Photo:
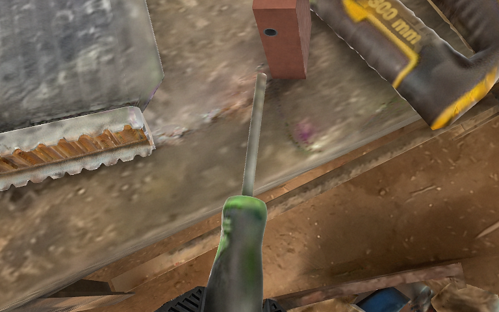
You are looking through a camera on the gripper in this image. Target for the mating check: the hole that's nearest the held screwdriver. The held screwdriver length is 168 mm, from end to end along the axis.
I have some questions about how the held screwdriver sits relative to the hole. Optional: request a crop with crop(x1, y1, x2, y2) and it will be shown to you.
crop(200, 0, 350, 150)
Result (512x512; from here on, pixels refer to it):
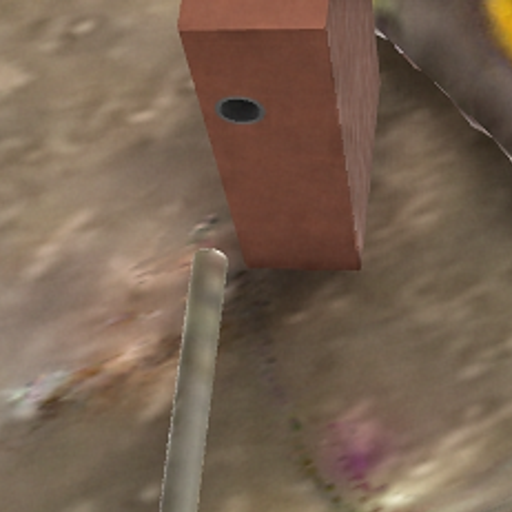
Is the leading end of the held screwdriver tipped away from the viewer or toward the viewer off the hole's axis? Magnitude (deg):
away, 1 degree
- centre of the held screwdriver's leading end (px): (211, 255)
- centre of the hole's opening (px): (240, 110)
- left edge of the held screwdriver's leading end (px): (193, 252)
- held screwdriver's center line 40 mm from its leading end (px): (175, 488)
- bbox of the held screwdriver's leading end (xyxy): [193, 245, 228, 263]
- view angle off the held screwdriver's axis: 61 degrees
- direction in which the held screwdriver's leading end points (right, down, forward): [0.14, -0.94, 0.32]
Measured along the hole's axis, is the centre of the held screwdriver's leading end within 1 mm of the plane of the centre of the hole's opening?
no
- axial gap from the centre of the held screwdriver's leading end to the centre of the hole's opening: 27.1 mm
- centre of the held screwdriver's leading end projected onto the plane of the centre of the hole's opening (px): (231, 108)
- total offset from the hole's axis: 1.5 mm
